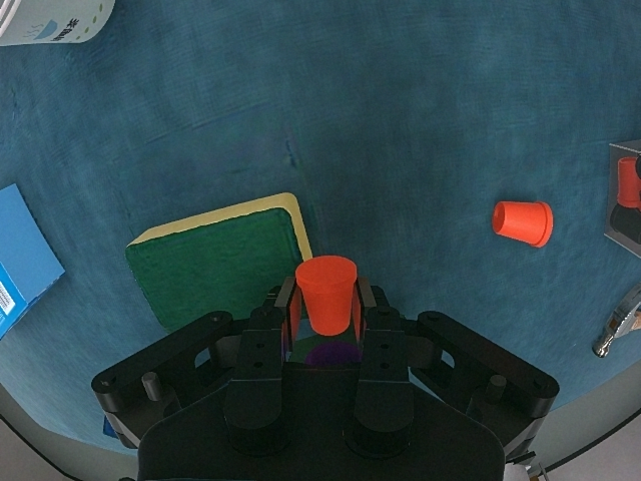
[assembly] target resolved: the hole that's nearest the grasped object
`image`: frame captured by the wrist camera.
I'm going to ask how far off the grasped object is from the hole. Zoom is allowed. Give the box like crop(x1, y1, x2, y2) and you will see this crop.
crop(220, 240, 410, 430)
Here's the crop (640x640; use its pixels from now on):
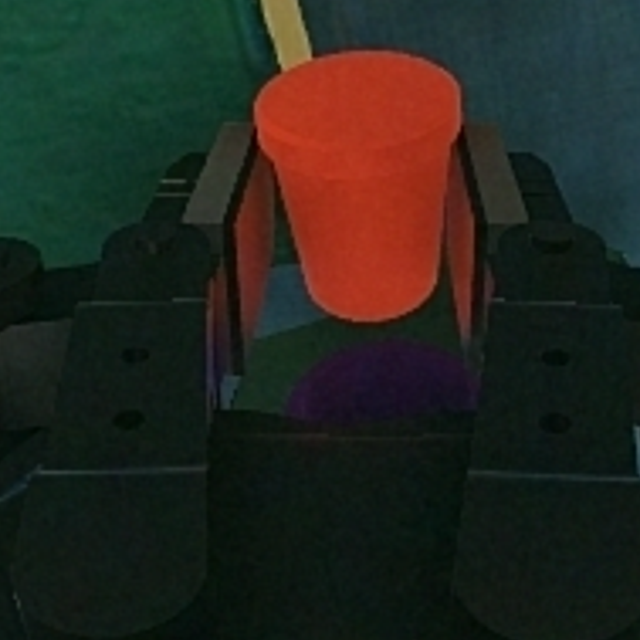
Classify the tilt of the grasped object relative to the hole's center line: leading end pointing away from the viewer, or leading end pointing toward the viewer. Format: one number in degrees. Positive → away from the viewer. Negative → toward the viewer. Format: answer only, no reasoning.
-1.7
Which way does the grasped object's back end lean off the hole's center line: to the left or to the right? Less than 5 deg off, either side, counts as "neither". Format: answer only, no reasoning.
neither
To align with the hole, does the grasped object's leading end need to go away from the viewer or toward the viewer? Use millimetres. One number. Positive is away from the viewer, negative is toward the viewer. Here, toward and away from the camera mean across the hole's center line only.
-11.1
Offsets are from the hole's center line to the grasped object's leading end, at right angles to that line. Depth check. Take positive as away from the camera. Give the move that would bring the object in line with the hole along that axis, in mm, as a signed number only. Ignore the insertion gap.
-11.1
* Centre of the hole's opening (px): (388, 409)
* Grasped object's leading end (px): (372, 282)
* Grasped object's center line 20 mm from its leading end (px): (363, 176)
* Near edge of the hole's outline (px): (393, 474)
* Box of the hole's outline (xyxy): [302, 350, 474, 474]
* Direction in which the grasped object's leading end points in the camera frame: [0.08, 0.92, 0.38]
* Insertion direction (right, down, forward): [0.08, 0.91, 0.41]
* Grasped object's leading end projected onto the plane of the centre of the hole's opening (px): (379, 362)
